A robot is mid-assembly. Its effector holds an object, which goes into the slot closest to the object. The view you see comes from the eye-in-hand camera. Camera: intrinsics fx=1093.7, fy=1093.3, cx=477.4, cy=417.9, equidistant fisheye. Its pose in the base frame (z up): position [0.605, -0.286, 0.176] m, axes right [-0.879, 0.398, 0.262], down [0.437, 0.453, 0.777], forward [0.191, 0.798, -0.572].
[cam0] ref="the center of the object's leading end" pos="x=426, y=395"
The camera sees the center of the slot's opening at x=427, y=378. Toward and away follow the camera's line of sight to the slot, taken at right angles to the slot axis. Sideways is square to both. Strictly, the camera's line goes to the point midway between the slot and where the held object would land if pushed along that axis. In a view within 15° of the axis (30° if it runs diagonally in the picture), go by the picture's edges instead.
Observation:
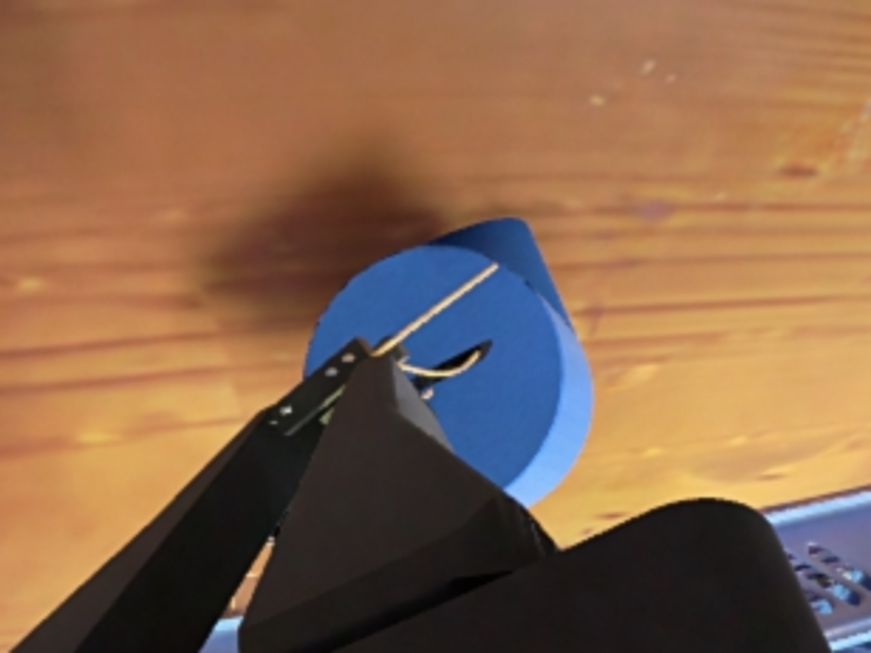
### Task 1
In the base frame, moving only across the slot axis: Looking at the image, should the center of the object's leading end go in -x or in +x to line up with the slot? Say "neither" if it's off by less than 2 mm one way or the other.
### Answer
+x

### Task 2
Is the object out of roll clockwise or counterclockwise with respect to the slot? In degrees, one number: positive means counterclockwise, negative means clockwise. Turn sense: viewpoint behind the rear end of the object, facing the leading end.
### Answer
11

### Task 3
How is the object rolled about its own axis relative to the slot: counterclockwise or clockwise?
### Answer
Counterclockwise

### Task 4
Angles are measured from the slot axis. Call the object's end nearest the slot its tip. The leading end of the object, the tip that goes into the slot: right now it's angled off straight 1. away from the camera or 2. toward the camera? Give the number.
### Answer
1

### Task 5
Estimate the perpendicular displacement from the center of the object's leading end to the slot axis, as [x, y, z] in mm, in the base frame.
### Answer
[3.8, -3.4, -8.0]

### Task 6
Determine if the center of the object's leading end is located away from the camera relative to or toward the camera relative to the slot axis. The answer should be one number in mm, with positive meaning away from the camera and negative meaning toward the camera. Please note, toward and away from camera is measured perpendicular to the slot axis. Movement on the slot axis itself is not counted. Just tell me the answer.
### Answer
-9.1

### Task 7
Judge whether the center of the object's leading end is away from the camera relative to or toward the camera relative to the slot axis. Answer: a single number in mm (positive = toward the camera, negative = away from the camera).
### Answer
9.1

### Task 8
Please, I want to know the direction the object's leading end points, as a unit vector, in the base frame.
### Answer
[0.00, 0.81, -0.59]

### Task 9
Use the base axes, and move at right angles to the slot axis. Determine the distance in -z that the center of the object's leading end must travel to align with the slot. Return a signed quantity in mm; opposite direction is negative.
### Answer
8.0
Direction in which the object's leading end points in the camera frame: [0.17, -0.09, 0.98]
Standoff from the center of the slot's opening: 22.6 mm
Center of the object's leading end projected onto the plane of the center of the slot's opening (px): x=464, y=411
